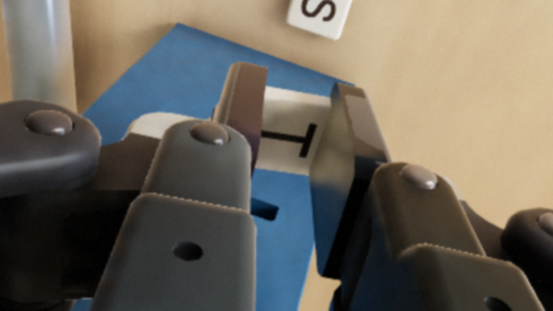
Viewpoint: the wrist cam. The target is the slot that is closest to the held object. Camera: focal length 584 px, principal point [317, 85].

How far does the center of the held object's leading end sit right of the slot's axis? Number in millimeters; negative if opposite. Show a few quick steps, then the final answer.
Leading end at [274, 166], slot at [236, 200]
Gap along the axis ≈ 16.1 mm
Pushed straight in, it lands at [256, 218]
Its miss has a component of 25.0 px right
Scale that way ≈ 4.24 px/mm
Offset = 25.0 / 4.24 = 5.9 mm
So: 5.9
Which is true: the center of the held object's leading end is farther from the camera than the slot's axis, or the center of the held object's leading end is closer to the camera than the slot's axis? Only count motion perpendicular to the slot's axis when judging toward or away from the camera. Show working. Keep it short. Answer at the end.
Leading end at [274, 166], slot at [236, 200]
Gap along the axis ≈ 16.1 mm
Pushed straight in, it lands at [256, 218]
Its miss has a component of 11.7 px closer to the camera
Scale that way ≈ 2.96 px/mm
Offset = 11.7 / 2.96 = 4.0 mm
So: closer
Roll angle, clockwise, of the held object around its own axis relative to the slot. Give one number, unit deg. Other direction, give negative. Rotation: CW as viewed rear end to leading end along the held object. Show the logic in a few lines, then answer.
Across its leading end, its midline runs from [232, 160] to [314, 172]
Matched to the slot, that would run from [234, 152] to [314, 180]
So it's rolled about 17° counterclockwise
So: -17
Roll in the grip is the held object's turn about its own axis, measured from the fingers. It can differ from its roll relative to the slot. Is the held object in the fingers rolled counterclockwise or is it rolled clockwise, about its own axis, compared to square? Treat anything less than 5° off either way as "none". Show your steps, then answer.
Across its leading end, its midline runs from [232, 160] to [314, 172]
Square in the fingers, that would run from [232, 157] to [315, 175]
So it's rolled about 7° counterclockwise
So: counterclockwise
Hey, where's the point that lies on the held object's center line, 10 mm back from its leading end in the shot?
[285, 130]
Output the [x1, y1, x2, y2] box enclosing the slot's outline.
[192, 179, 279, 222]
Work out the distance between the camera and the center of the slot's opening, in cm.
14.3 cm
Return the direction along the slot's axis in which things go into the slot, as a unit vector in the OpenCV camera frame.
[-0.28, 0.82, 0.49]
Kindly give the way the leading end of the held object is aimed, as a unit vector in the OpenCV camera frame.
[-0.27, 0.83, 0.49]
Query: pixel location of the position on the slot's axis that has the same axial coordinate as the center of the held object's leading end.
[252, 148]
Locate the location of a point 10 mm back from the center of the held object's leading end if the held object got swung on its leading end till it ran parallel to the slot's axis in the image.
[285, 130]
